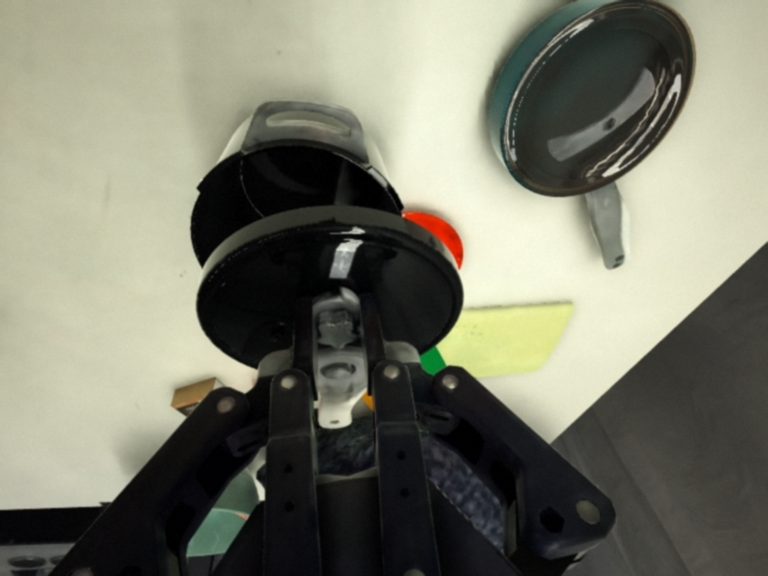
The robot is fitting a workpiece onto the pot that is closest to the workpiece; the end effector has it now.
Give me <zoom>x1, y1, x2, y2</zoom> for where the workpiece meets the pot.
<zoom>10, 60, 470, 520</zoom>
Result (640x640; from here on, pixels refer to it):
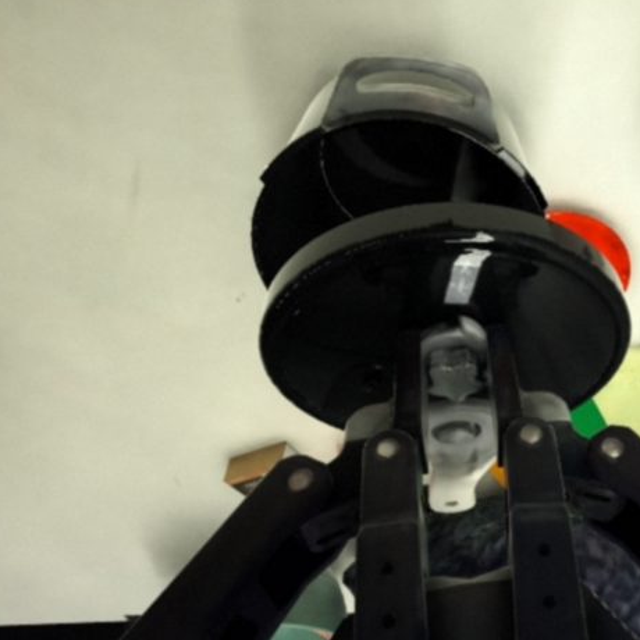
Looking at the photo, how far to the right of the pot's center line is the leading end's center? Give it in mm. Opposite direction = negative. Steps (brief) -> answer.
Leading end at (453, 337), pot at (407, 261)
Gap along the axis ≈ 36.7 mm
Pushed straight on, it lands at (450, 274)
Its miss has a component of 42.6 px right
Scale that way ≈ 2.55 px/mm
Offset = 42.6 / 2.55 = 16.7 mm
So: 16.7
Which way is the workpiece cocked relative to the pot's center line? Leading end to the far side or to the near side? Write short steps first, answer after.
If it were straight, the workpiece would be seen about 44° from end-on
It's seen about 54° from end-on
Its rear end leans 54 - 44 = 10° to the far side, so its leading end points to the near side
So: Near side
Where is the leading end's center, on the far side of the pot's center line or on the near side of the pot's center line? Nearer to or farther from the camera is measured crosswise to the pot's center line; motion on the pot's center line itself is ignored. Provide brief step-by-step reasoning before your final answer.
Leading end at (453, 337), pot at (407, 261)
Gap along the axis ≈ 36.7 mm
Pushed straight on, it lands at (450, 274)
Its miss has a component of 11.5 px to the far side
Scale that way ≈ 2.01 px/mm
Offset = 11.5 / 2.01 = 5.7 mm
So: Far side
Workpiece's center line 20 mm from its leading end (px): (455, 386)
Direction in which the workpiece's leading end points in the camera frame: [-0.11, -0.78, 0.62]
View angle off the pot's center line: 37°
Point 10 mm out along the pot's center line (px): (406, 277)
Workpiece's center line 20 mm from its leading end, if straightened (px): (454, 380)
